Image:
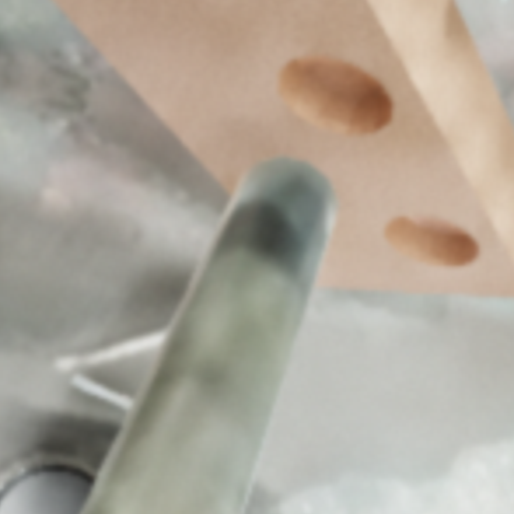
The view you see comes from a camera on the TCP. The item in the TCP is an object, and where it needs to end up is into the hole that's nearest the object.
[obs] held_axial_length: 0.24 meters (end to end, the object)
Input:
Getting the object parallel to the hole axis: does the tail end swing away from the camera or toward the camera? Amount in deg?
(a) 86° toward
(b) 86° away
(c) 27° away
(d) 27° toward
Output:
c
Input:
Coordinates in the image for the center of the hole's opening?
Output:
(334, 97)
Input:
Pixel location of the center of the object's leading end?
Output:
(289, 198)
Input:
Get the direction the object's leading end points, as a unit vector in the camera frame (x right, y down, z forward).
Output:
[0.26, -0.71, 0.66]
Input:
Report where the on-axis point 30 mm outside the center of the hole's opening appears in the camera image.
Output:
(301, 190)
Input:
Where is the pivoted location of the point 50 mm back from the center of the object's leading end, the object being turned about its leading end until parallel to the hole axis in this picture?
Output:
(229, 366)
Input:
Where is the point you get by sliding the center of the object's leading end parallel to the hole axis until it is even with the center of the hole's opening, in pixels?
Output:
(325, 98)
